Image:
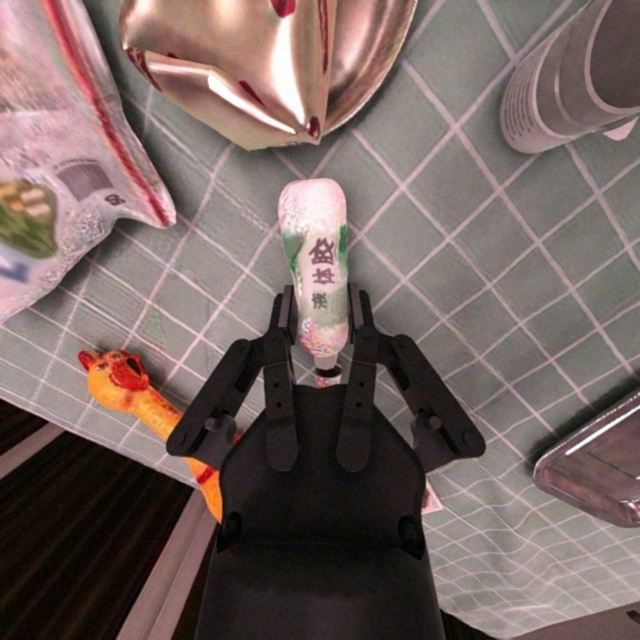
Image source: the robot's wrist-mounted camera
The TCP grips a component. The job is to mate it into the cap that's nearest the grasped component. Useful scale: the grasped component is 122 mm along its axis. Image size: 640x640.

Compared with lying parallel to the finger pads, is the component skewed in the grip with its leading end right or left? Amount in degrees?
Right, 2°
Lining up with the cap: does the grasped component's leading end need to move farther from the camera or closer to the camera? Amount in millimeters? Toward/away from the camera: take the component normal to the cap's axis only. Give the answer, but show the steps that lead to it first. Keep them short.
Leading end at (326, 362), cap at (328, 370)
Gap along the axis ≈ 9.8 mm
Pushed straight in, it lands at (326, 372)
Its miss has a component of 2.4 px closer to the camera
Scale that way ≈ 0.77 px/mm
Offset = 2.4 / 0.77 = 3.1 mm
=> Farther, 3.1 mm
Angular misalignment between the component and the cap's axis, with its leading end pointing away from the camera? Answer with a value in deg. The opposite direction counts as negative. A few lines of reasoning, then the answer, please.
Leading end at (326, 362)
50 mm back along its center line: (320, 303)
If it were straight, that would be at (325, 301)
The difference has a component of 1.5 px closer to the camera
At about 0.47 px/mm, that's 1.5 / 0.47 = 3.2 mm
Its tail end leans asin(3.2 / 50) = 4° that way, so its leading end points farther from the camera
=> 4
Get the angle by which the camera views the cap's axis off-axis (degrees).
53°
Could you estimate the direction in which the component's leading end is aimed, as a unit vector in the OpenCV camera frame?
[0.09, 0.89, 0.45]
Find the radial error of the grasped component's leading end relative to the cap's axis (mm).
3.6 mm
